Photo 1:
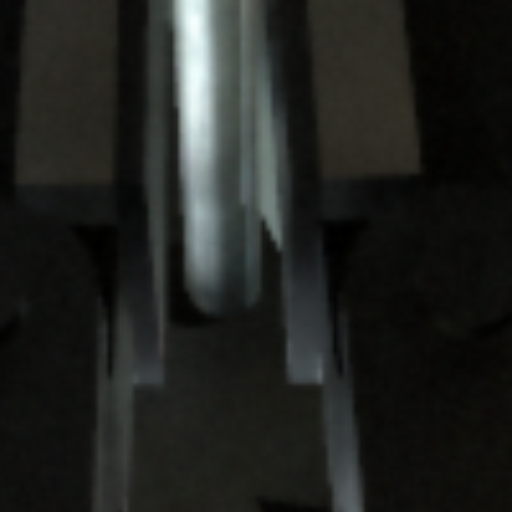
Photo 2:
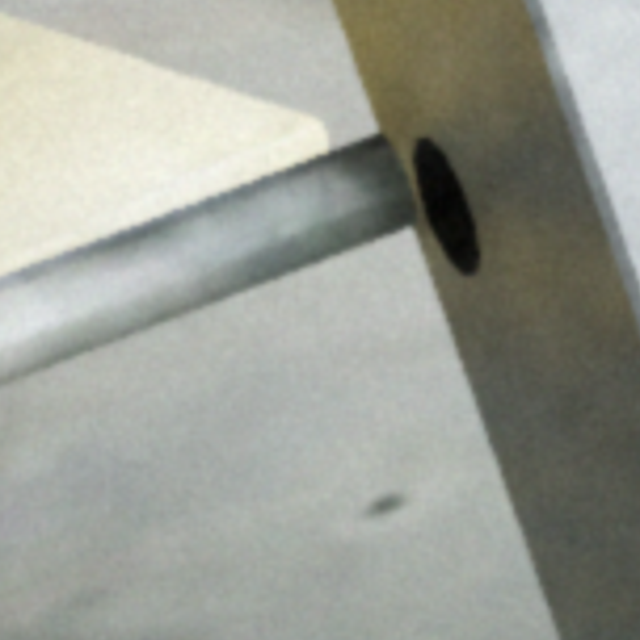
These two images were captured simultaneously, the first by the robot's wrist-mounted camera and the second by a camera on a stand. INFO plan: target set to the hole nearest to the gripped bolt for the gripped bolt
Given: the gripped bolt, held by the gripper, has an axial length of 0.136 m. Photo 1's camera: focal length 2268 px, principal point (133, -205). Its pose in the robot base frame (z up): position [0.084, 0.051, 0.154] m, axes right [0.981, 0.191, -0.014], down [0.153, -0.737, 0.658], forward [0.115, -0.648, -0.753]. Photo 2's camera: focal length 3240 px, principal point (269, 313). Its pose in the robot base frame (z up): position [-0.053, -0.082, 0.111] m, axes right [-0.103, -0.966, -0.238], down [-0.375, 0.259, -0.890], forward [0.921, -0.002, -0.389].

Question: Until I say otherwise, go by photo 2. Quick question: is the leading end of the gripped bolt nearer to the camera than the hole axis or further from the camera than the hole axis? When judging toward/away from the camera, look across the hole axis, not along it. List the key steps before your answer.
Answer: Photo 2: leading end at (394, 179), hole at (446, 207)
Photo 1: leading end at (223, 286), hole at (192, 283)
Let g be the gap along the axis, d the offset away from photo 2's camera, and s the offset downward in photo 2
s ≈ -2.5 mm
In photo 2 it looks 2.2 mm out along the axis: 0.96 g + 0.29 d = 2.2
In photo 1 it looks 2.5 mm across the axis (right is positive): 0.94 d - 0.34 s = 2.5
Solving: g = 1.8 mm, d = 1.8 mm
=> Further
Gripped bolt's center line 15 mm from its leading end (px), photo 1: (219, 160)
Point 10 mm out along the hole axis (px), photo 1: (187, 204)
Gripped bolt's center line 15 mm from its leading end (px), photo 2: (150, 273)
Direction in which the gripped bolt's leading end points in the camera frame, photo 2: [0.91, -0.36, 0.21]
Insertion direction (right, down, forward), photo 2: [0.91, -0.34, 0.23]
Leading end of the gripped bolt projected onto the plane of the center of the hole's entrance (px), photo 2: (422, 169)
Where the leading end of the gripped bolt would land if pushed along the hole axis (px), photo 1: (224, 299)
